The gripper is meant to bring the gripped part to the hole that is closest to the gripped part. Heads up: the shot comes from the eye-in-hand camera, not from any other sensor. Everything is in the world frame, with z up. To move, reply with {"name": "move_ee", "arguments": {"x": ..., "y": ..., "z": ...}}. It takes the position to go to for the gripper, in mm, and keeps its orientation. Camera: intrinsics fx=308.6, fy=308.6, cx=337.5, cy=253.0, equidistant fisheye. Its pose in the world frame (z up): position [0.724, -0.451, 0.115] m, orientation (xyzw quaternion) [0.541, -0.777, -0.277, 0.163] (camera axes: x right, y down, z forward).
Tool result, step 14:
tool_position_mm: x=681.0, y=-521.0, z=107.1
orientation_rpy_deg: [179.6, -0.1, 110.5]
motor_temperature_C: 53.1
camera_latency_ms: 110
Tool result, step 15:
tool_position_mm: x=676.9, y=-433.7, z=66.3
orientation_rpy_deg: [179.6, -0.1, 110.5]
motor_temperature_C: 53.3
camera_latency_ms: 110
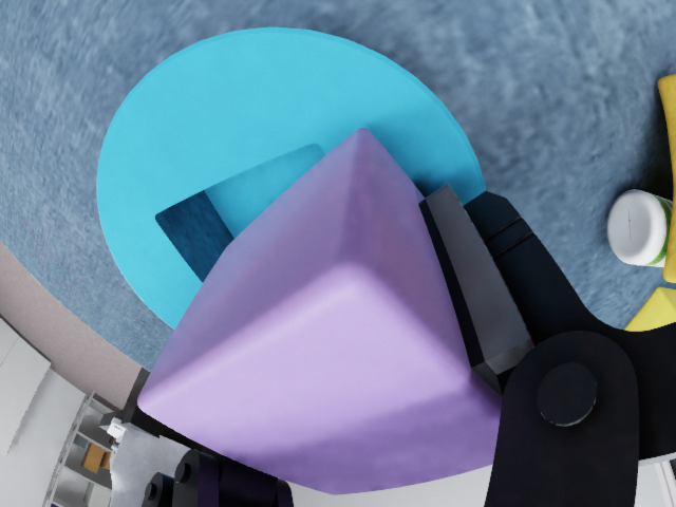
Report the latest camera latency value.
110 ms

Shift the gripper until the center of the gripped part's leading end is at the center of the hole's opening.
{"name": "move_ee", "arguments": {"x": 680.4, "y": -409.0, "z": 61.9}}

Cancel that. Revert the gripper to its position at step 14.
{"name": "move_ee", "arguments": {"x": 681.0, "y": -521.0, "z": 107.1}}
